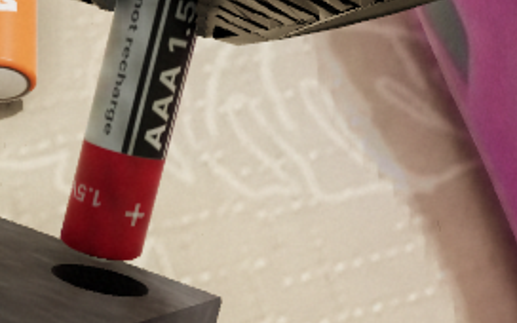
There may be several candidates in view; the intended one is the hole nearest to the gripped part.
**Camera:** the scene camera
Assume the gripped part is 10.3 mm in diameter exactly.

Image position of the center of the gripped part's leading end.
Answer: (97, 257)
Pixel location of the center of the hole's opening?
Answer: (100, 280)
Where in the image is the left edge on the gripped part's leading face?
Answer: (57, 247)
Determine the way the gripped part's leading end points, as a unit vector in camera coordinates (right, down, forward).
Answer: [-0.26, 0.95, 0.15]
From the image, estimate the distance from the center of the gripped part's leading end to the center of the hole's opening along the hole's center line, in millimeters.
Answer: 1.6 mm
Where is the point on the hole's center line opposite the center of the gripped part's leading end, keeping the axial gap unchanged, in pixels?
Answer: (103, 267)
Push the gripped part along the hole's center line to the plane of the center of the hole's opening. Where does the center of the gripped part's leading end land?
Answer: (94, 269)
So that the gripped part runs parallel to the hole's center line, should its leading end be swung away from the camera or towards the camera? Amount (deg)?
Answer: Towards, 1 deg
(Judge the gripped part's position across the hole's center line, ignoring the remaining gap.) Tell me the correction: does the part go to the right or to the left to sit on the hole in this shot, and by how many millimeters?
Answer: To the right, 1.0 millimeters
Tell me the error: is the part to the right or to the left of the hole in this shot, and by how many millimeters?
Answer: To the left, 1.0 millimeters
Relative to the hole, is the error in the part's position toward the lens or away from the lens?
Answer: Away from the lens
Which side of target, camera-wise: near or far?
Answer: Far.
